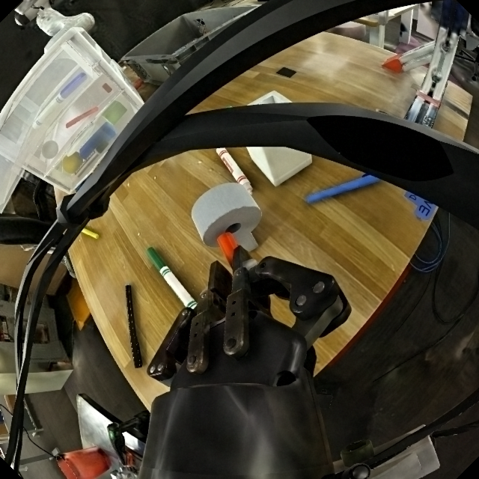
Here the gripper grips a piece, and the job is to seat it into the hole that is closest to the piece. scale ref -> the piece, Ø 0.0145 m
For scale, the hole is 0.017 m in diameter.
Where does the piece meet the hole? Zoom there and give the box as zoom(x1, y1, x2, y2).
zoom(180, 170, 280, 270)
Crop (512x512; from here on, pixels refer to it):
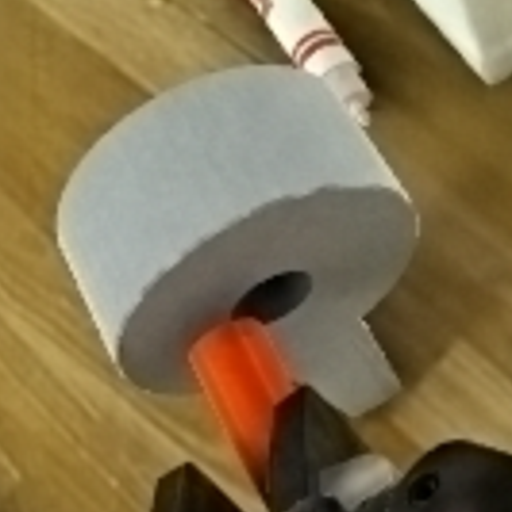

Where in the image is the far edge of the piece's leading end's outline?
[232, 352]

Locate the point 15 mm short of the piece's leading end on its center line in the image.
[260, 409]

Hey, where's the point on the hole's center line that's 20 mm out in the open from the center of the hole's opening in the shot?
[321, 385]

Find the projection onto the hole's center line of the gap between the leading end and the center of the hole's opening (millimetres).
5.2 mm

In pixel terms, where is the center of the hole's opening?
[272, 300]

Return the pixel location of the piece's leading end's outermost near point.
[216, 327]

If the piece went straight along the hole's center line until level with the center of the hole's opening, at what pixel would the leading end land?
[212, 318]

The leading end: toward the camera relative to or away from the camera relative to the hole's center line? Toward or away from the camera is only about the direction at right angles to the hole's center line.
toward

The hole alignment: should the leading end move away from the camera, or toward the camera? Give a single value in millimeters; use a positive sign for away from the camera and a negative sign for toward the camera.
+5.2

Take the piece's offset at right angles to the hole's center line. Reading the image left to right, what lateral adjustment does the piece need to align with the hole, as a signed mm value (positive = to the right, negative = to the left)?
+11.4 mm

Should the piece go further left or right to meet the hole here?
right

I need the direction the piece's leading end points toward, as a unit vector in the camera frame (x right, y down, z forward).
[-0.45, -0.83, 0.34]

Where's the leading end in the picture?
[224, 340]

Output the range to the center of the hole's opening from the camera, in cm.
21.5 cm

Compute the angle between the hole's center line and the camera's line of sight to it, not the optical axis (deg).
63.1 degrees
